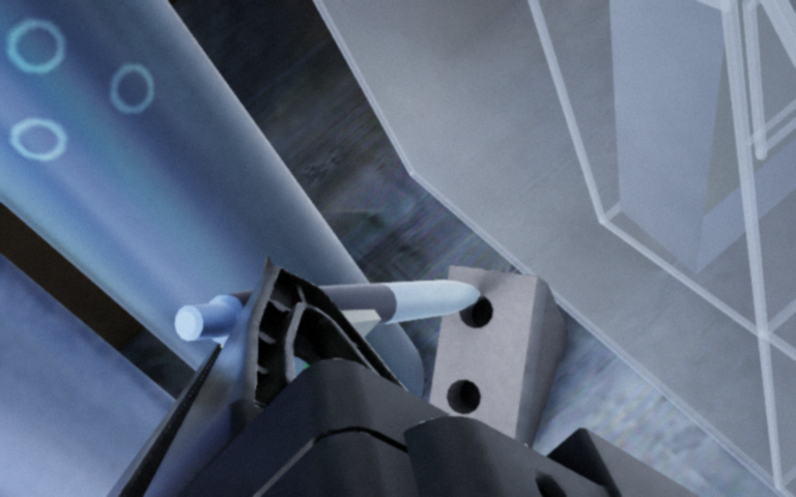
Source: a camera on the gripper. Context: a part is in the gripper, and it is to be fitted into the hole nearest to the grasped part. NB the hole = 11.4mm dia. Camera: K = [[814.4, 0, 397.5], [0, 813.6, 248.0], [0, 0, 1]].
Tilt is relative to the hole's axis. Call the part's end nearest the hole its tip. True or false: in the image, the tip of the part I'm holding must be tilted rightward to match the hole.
False
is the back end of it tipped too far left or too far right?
left
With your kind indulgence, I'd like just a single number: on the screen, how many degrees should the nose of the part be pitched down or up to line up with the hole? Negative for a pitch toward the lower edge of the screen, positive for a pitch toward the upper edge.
-6°
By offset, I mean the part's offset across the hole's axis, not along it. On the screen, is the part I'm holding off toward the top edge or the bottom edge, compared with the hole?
top
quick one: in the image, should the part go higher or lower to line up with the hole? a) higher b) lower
b
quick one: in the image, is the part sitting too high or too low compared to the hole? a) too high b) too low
a
